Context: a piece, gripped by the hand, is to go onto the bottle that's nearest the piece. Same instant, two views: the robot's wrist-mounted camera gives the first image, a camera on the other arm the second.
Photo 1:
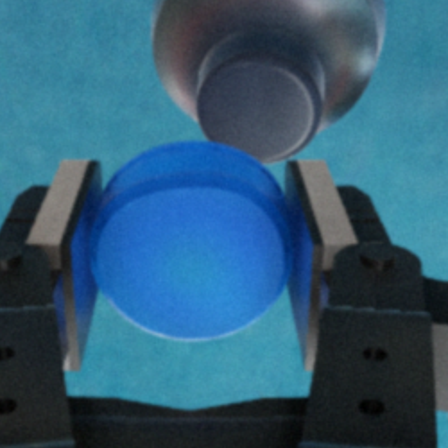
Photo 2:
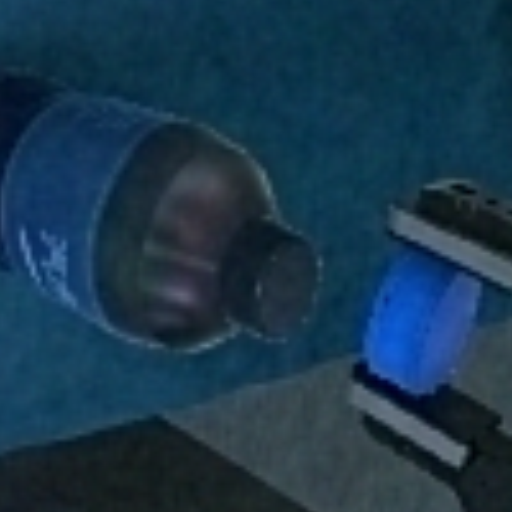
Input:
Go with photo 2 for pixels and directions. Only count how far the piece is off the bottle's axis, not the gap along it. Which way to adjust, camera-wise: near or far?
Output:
Far.
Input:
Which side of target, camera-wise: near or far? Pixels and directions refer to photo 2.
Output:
Near.
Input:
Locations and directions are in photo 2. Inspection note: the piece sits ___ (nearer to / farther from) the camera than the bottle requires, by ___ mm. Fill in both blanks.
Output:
Nearer to, 5.0 mm
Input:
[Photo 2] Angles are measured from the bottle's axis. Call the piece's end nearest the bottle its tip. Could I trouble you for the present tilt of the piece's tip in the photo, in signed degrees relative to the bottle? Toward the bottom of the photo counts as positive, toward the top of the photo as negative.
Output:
-3.0°
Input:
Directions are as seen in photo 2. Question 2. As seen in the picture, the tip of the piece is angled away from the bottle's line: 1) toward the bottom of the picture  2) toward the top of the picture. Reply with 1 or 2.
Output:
2
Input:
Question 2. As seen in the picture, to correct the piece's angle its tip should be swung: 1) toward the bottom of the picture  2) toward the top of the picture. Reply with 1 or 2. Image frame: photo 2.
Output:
1
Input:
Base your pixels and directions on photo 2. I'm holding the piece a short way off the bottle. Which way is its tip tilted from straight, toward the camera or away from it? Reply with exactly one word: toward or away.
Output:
toward
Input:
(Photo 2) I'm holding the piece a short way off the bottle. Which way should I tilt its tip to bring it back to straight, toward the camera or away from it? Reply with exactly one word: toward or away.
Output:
away
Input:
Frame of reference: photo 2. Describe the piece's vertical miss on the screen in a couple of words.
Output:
Too far up
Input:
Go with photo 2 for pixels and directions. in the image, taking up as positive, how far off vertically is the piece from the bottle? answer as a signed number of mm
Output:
+8.5 mm
